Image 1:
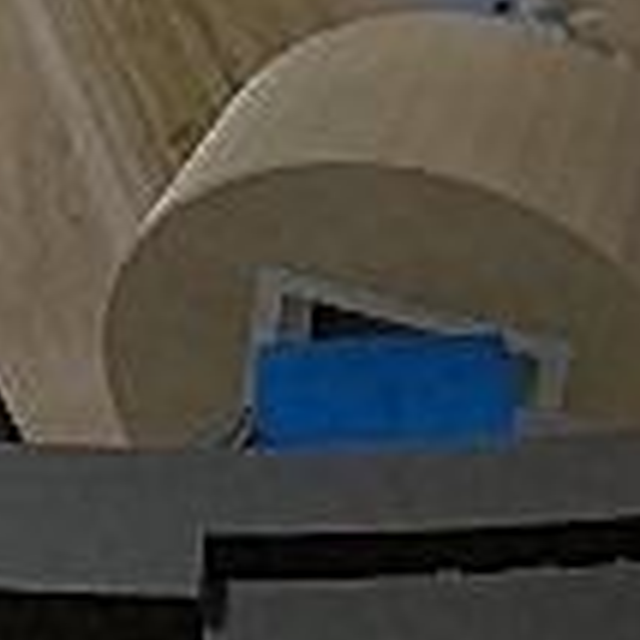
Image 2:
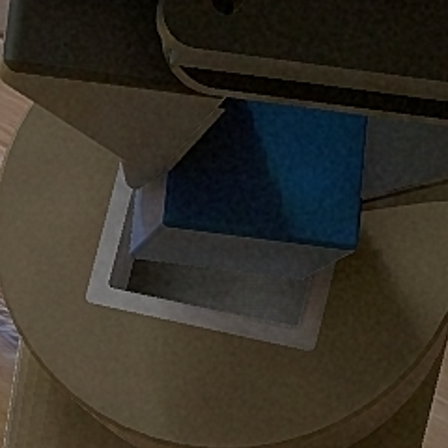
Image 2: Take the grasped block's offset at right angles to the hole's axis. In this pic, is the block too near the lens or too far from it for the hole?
Too far
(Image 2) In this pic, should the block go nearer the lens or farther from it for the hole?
Nearer
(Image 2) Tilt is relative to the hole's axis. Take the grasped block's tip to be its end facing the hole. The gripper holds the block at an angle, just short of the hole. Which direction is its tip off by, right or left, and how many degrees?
Left, 16 degrees
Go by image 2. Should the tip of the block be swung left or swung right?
It should be swung right.
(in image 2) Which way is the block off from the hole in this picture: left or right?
right
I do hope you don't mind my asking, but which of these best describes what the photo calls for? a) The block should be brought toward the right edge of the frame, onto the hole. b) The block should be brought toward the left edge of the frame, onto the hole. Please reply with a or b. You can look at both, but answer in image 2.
b
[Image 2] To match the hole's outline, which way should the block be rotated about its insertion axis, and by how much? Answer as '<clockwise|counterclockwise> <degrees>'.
clockwise 8
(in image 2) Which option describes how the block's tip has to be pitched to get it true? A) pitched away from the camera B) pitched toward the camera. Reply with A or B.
B
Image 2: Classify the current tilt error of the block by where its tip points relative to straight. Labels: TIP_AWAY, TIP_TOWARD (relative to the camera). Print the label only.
TIP_AWAY
